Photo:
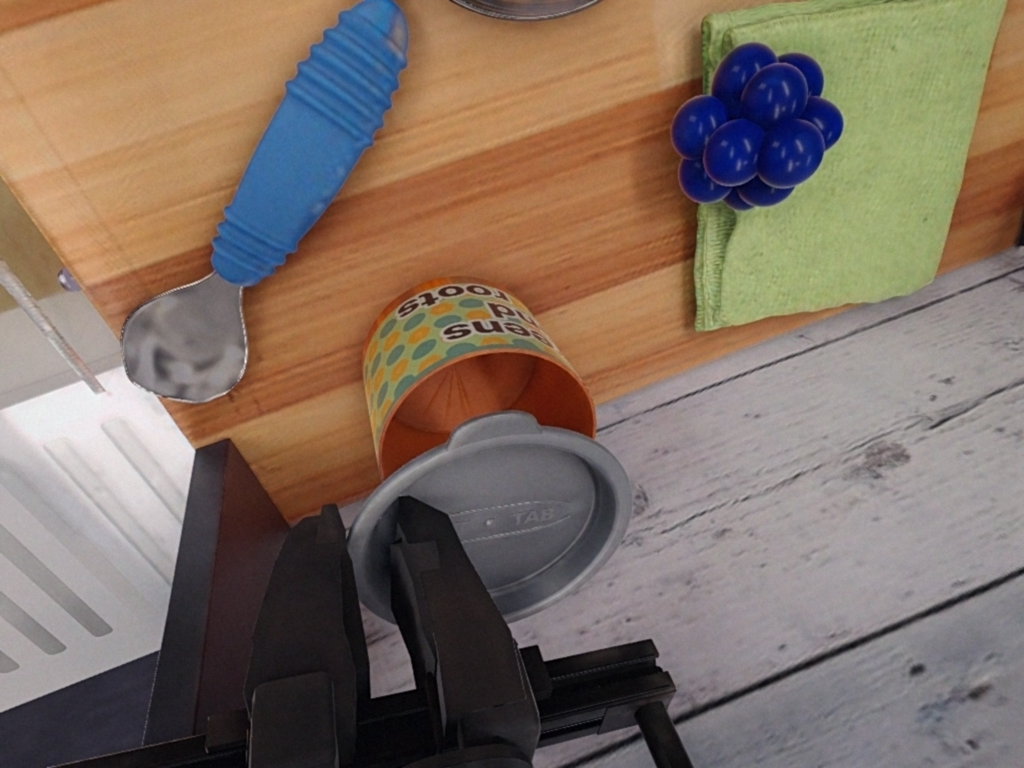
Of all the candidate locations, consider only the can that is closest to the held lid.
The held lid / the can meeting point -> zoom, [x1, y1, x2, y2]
[150, 120, 710, 680]
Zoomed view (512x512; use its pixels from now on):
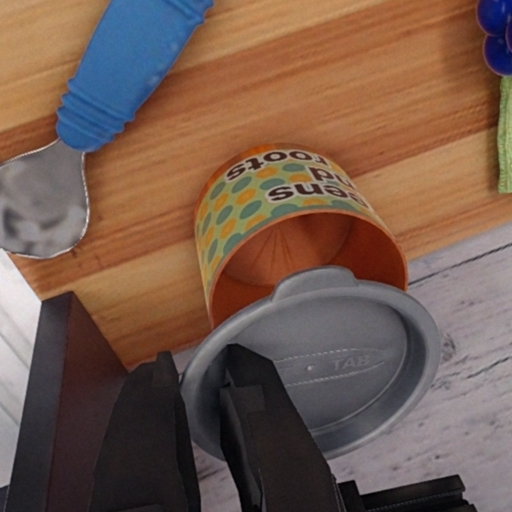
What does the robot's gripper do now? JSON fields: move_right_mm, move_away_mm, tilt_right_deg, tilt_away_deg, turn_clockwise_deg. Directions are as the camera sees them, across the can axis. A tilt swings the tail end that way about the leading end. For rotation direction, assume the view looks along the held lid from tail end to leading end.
{"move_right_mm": 7.1, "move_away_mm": 7.0, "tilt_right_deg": 1, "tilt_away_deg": -5, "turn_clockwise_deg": 0}
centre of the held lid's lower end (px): (310, 367)
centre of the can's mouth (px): (312, 300)
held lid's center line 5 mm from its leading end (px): (315, 382)
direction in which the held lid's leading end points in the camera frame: [-0.27, -0.58, 0.77]
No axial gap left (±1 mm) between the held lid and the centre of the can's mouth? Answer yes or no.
no
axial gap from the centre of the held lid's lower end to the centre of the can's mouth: 33.0 mm
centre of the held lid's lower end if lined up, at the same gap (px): (342, 375)
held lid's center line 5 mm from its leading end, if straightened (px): (315, 381)
